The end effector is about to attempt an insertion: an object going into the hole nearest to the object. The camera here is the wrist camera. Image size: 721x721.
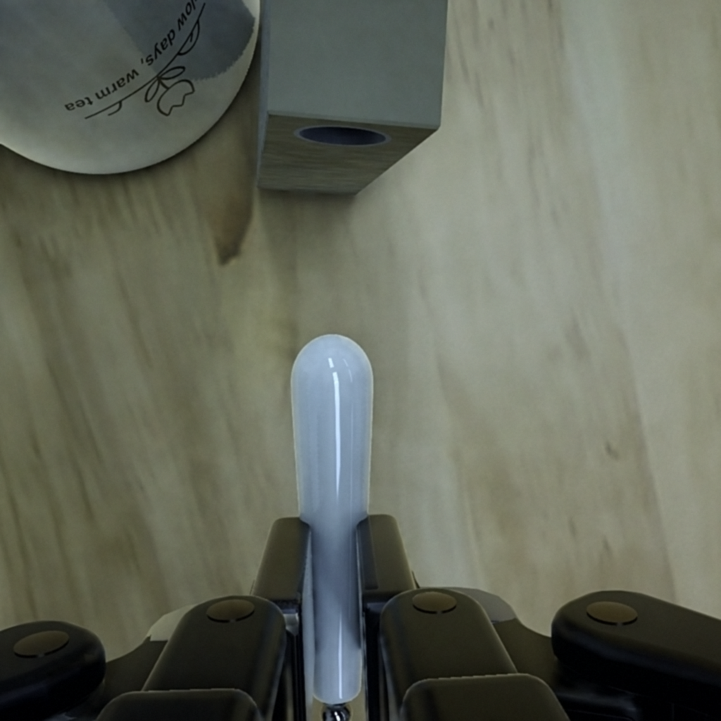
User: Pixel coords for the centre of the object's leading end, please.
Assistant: (331,334)
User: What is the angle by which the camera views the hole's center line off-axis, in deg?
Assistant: 78.3
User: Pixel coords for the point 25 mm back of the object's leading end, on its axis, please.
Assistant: (333,484)
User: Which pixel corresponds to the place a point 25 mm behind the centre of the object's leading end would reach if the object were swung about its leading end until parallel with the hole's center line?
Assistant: (324,482)
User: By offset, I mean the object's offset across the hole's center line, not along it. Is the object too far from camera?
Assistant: No
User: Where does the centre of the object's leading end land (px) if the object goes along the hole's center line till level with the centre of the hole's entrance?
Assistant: (341,133)
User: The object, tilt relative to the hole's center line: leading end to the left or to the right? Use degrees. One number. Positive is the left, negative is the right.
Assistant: 3.3
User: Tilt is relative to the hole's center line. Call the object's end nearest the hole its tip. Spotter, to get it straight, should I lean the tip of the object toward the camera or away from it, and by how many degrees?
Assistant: Toward the camera, 2.6°
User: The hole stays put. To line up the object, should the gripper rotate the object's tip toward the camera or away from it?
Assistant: Rotate the tip 2.6° toward the camera.
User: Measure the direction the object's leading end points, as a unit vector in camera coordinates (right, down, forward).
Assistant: [-0.01, -1.00, -0.05]
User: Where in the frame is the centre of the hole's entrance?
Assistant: (342,136)
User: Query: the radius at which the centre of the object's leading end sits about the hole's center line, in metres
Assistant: 0.0024
